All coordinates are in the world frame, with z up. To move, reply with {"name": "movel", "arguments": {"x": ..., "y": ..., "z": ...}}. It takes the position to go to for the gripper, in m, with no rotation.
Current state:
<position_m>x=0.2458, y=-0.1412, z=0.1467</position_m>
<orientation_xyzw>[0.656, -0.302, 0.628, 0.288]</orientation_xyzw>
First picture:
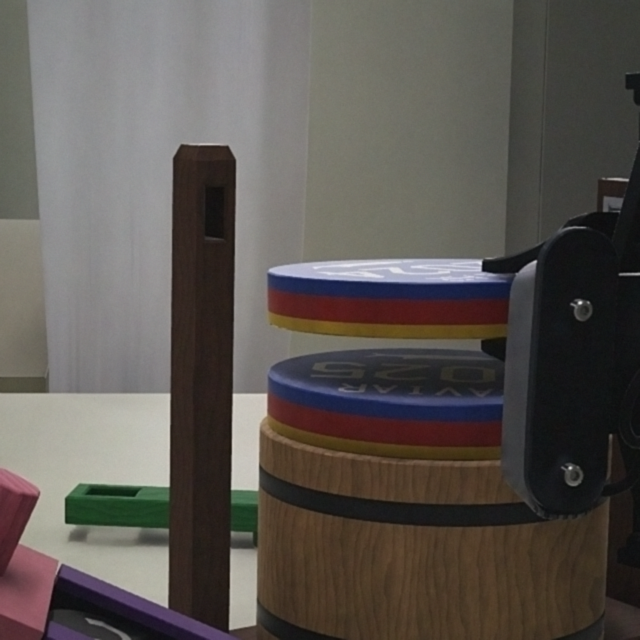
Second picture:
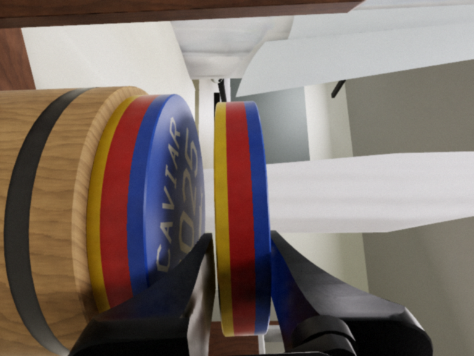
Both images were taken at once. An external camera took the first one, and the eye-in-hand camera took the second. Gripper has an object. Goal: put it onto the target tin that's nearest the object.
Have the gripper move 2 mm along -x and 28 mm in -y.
{"name": "movel", "arguments": {"x": 0.2438, "y": -0.1692, "z": 0.1467}}
